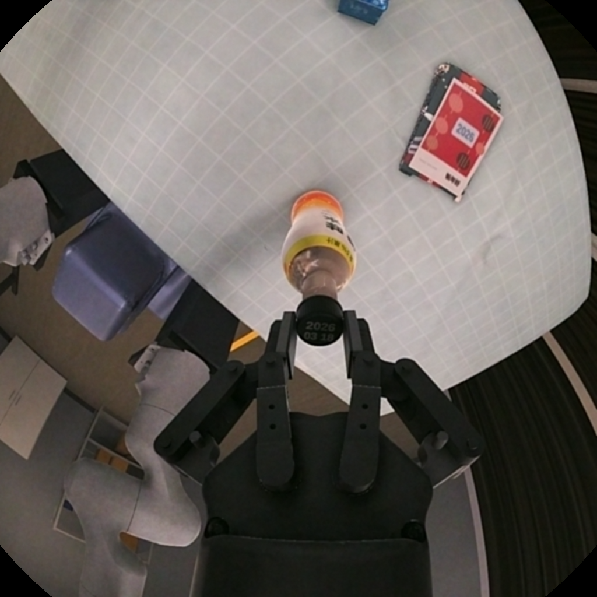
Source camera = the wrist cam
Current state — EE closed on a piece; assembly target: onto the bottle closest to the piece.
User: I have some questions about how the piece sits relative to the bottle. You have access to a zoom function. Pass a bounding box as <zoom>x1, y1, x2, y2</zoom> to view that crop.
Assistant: <zoom>260, 260, 360, 360</zoom>
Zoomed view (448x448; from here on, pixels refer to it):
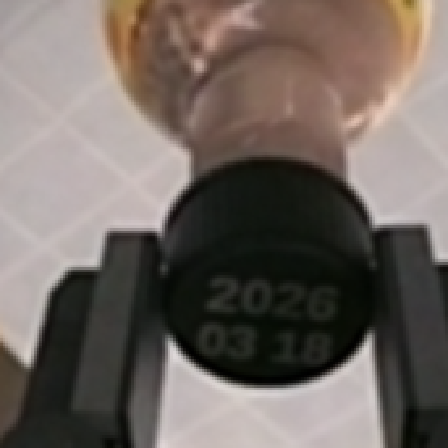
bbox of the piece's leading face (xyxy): [161, 154, 374, 318]
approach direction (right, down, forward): [0.05, -0.60, 0.79]
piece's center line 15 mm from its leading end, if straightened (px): (268, 313)

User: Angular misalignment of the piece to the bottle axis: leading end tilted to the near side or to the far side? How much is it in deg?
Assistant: far side, 1°

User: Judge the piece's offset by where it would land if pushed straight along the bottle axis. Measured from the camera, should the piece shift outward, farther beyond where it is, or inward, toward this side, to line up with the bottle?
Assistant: Outward
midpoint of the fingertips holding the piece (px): (268, 309)
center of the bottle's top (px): (268, 180)
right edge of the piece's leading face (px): (374, 239)
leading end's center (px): (268, 240)
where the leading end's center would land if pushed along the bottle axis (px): (267, 163)
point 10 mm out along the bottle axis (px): (269, 220)
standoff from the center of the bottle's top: 18 mm
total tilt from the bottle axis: 1°
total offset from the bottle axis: 3 mm
